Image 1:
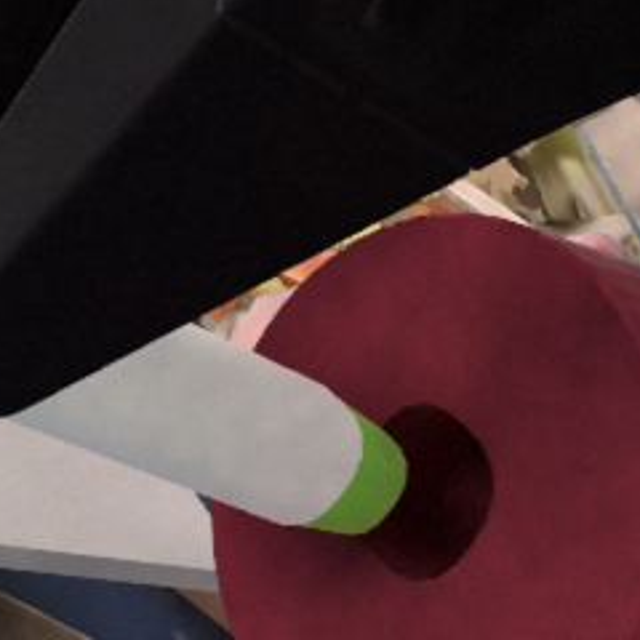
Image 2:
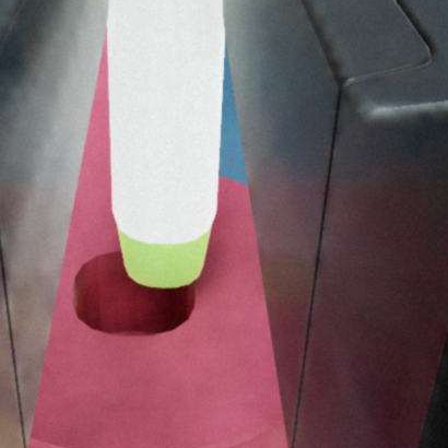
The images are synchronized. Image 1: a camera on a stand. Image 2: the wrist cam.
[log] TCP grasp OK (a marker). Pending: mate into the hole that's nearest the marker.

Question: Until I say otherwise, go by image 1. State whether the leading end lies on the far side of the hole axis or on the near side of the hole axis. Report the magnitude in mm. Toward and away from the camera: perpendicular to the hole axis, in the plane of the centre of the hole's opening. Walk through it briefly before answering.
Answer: Image 1: leading end at (364, 480), hole at (420, 491)
Image 2: leading end at (163, 262), hole at (134, 291)
Let g be the gap along the axis, d the offset away from image 1's camera, and s the offset downward in image 1
s ≈ -0.1 mm
In image 1 it looks 4.9 mm out along the axis: 0.6 g + 0.8 d = 4.9
In image 2 it looks 3.5 mm across the axis (right is positive): 0.88 d - 0.47 s = 3.5
Solving: g = 2.9 mm, d = 3.9 mm
Answer: Far side, 3.9 mm
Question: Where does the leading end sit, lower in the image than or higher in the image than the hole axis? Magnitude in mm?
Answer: Higher, 0.1 mm
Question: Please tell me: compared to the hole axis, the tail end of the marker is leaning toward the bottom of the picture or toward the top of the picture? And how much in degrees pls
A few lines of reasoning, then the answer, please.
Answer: Leading end at (364, 480)
30 mm back along its center line: (156, 392)
If it were straight, that would be at (124, 439)
The difference has a component of 52.1 px toward the top of the picture
At about 13.07 px/mm, that's 52.1 / 13.07 = 4.0 mm
Its tail end leans asin(4.0 / 30) = 8° that way, so its leading end points toward the bottom of the picture
Answer: Up, 8°
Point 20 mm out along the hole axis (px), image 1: (270, 466)
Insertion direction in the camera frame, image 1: [0.67, 0.21, 0.71]
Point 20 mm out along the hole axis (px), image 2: (132, 154)
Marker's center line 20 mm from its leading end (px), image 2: (165, 141)
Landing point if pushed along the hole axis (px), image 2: (163, 280)
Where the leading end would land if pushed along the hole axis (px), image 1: (385, 484)
